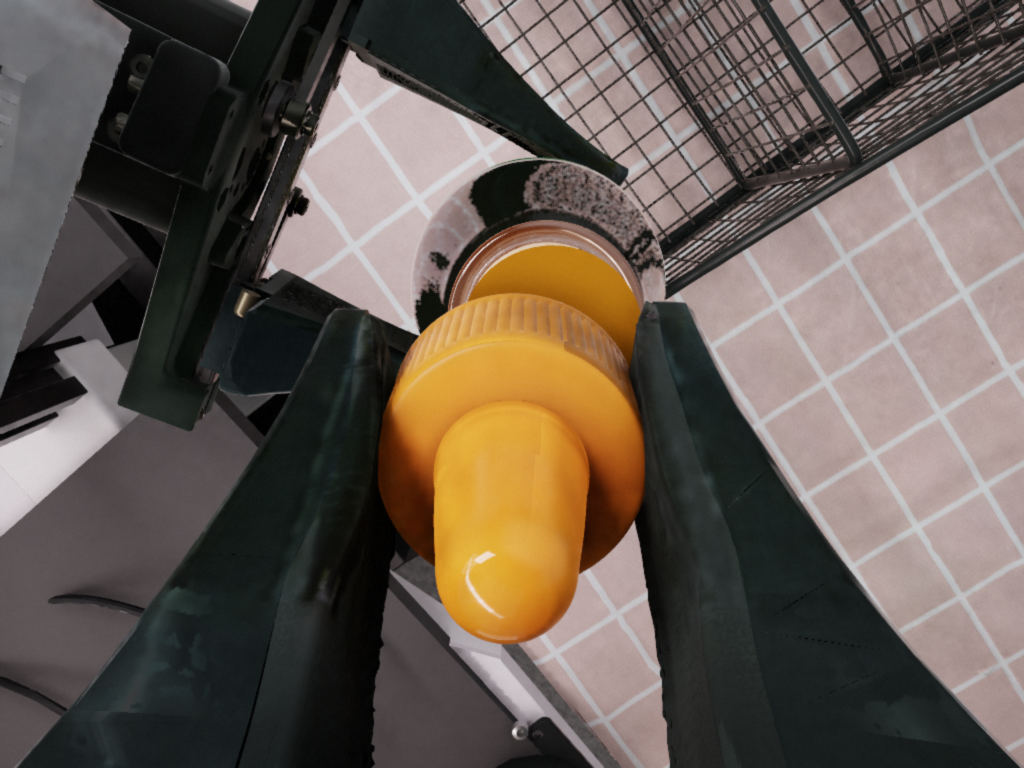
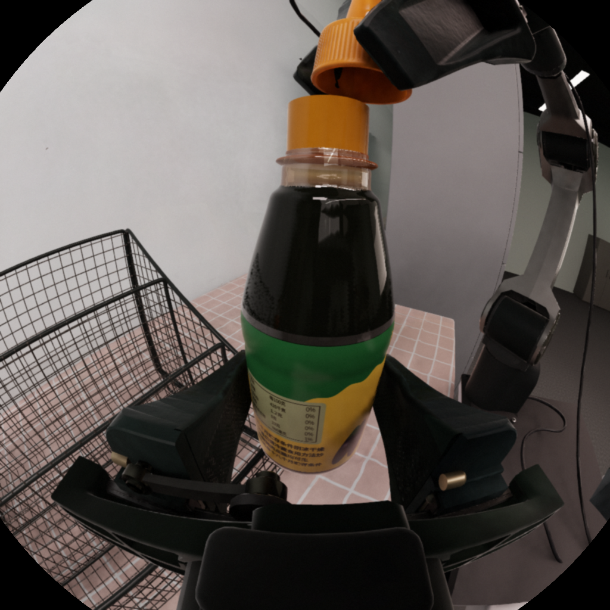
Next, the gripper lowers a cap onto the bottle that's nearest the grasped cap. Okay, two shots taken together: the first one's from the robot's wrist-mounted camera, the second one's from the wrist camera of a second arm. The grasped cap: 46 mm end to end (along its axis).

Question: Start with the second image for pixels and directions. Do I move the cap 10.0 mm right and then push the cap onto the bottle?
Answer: Not yet. That move goes the wrong way. Tilt the cap's rear end 5° left and 2° closer to the camera, pivoting on its leading end. Shift the cap 10.0 mm left. Then push it straight on.

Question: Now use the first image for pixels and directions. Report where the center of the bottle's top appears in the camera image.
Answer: (551, 338)

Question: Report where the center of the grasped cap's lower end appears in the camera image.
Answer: (514, 412)

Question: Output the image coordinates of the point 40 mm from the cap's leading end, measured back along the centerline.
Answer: (504, 567)

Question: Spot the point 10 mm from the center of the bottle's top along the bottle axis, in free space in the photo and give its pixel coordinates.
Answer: (554, 349)

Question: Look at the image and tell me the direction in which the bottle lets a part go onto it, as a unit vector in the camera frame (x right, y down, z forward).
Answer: [0.01, -0.20, 0.98]

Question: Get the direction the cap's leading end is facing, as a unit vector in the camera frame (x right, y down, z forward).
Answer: [0.02, -0.29, 0.96]

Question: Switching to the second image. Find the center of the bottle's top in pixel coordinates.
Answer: (328, 107)

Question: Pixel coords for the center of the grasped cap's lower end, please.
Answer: (361, 87)

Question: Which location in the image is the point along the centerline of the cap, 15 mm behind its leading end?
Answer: (365, 51)

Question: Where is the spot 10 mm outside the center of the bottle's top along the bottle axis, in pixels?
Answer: (329, 80)

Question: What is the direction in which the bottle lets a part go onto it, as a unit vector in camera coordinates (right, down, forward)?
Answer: [-0.03, 0.89, 0.46]

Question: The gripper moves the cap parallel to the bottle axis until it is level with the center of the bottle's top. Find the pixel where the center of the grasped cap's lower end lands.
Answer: (360, 109)

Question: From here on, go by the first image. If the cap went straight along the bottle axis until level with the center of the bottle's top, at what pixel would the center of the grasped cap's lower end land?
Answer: (514, 399)
